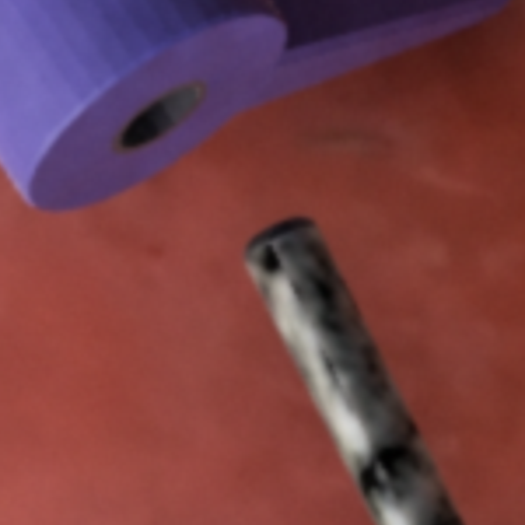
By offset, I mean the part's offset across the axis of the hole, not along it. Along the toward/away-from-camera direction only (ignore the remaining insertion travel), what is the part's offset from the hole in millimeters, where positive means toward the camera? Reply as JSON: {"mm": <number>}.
{"mm": -3.5}
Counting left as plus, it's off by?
-3.4 mm
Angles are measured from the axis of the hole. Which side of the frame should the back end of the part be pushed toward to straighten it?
Right
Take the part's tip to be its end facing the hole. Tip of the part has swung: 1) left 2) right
2
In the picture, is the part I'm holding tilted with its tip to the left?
No
